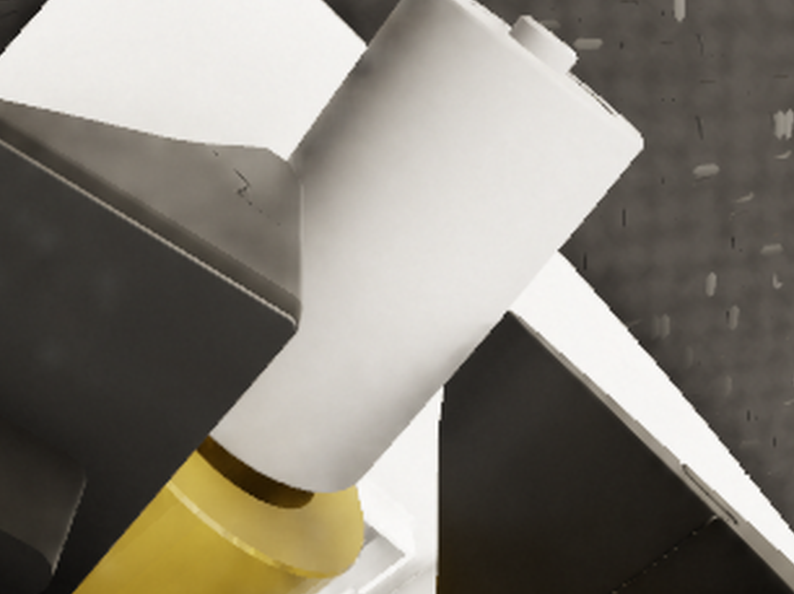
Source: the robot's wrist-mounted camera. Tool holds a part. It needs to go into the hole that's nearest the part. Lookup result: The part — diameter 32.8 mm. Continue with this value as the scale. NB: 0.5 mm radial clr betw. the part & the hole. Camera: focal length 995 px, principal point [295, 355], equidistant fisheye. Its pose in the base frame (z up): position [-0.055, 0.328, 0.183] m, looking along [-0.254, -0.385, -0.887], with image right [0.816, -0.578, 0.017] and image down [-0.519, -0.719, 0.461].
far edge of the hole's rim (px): [263, 378]
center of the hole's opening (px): [230, 406]
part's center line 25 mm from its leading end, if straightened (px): [401, 285]
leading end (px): [264, 405]
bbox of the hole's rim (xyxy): [136, 312, 316, 509]
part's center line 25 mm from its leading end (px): [372, 265]
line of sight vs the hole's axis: 67°
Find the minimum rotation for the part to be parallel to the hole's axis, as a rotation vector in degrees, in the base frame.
[0, 3, -12]
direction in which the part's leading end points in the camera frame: [-0.55, 0.72, 0.42]
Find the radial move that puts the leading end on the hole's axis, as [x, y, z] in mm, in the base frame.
[-0.4, 2.7, -1.1]
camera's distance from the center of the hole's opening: 13.6 cm
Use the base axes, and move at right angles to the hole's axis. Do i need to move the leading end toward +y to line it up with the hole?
yes
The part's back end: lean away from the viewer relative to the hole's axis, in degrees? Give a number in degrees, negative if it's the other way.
-7
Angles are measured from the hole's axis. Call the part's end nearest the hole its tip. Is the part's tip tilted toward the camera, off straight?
No.
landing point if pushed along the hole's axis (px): [244, 423]
